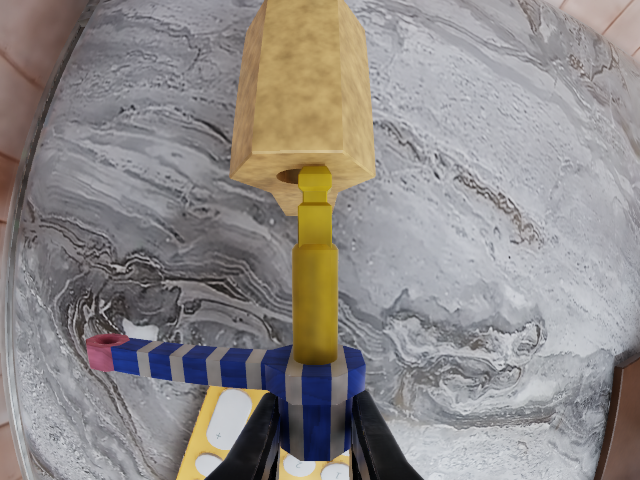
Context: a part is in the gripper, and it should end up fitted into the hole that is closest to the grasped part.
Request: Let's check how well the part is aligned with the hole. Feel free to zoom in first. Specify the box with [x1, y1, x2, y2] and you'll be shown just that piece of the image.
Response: [180, 80, 420, 320]
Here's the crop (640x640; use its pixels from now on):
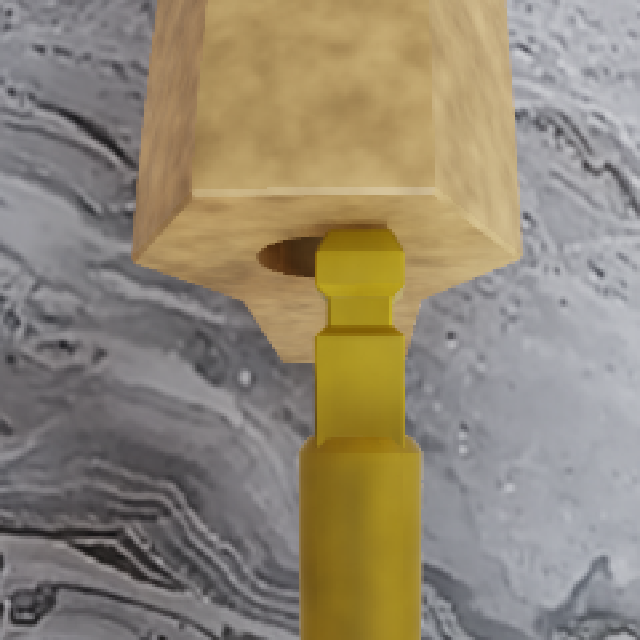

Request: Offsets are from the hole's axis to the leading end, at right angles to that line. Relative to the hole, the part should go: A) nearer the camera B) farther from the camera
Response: B

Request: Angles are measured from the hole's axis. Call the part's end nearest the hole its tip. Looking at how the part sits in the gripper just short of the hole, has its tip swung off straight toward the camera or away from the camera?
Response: Its tip has swung 7° toward the camera.
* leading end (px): (360, 235)
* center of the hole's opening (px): (323, 258)
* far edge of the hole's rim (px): (324, 278)
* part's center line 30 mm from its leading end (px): (360, 541)
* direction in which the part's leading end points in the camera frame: [0.00, -1.00, 0.00]
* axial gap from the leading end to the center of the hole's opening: 1 mm
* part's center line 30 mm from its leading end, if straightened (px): (359, 544)
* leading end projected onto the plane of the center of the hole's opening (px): (360, 226)
